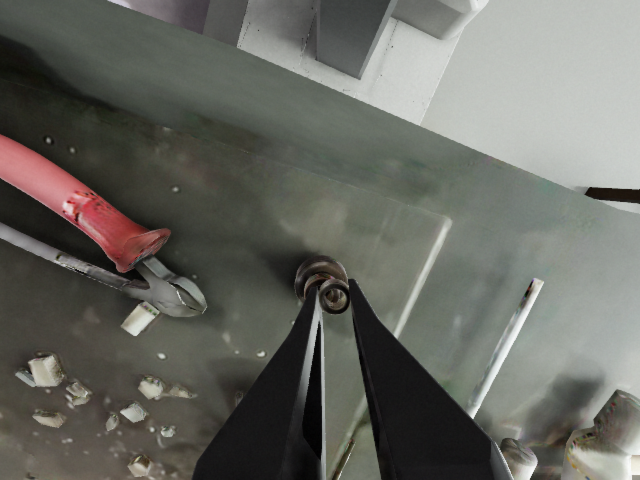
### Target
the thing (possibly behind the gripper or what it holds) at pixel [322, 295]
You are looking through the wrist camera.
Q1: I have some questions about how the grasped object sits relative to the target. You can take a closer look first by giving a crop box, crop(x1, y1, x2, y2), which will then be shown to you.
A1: crop(280, 250, 380, 350)
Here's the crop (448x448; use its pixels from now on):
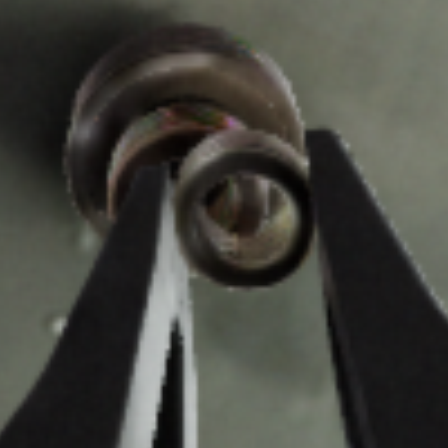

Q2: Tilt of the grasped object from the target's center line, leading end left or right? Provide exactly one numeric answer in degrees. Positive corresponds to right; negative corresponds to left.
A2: 4

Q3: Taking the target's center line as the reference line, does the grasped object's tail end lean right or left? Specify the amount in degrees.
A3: left, 4°

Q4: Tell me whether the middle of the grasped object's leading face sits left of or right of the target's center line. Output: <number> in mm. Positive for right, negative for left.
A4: 6.5

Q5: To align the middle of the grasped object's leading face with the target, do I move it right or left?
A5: left

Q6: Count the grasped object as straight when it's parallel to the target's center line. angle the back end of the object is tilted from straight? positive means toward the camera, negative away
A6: +9°

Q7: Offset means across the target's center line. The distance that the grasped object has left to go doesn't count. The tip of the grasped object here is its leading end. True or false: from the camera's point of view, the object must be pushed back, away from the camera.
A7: True
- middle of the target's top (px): [188, 203]
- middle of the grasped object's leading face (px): [244, 194]
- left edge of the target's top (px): [107, 212]
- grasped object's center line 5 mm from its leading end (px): [244, 209]
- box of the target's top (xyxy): [107, 130, 269, 275]
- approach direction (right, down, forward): [-0.02, -0.27, 0.96]
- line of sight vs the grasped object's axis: 19°
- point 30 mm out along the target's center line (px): [197, 365]
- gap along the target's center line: 2.2 mm
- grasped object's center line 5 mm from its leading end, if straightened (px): [248, 216]
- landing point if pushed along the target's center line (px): [243, 185]
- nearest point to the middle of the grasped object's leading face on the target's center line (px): [189, 213]
